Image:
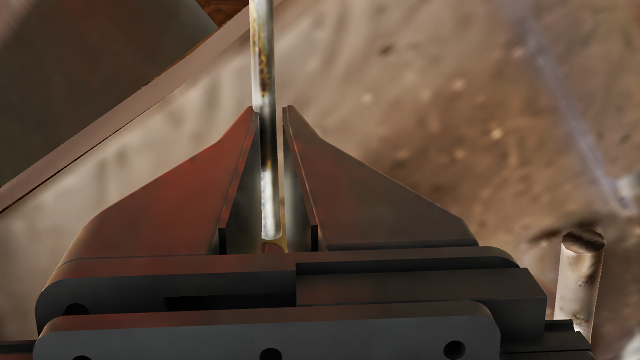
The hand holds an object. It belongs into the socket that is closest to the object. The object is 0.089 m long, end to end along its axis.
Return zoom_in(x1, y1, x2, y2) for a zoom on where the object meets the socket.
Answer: zoom_in(200, 120, 360, 280)
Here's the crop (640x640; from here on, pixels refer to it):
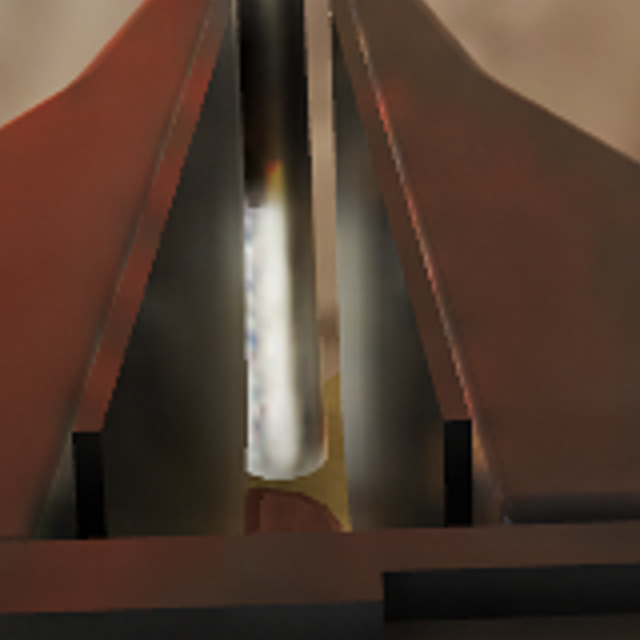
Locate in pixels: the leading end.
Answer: (281,454)
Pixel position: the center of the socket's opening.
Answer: (278,524)
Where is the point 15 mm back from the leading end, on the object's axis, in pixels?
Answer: (272,240)
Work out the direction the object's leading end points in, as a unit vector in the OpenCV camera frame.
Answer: [0.00, 0.87, 0.49]
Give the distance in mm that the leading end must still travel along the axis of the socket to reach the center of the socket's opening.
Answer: 1.4 mm
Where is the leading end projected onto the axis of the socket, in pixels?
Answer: (281,505)
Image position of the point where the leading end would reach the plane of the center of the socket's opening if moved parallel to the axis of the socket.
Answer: (278,473)
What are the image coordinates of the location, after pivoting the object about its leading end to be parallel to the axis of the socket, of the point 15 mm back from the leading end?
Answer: (308,248)
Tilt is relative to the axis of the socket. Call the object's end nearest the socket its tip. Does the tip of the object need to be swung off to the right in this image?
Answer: No.
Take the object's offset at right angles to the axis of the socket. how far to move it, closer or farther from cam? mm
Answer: closer, 5.1 mm
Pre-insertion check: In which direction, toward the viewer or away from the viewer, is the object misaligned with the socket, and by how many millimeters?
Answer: Away from the viewer, 5.1 mm
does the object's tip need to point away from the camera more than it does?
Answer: yes
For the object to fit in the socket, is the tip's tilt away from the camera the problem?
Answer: No
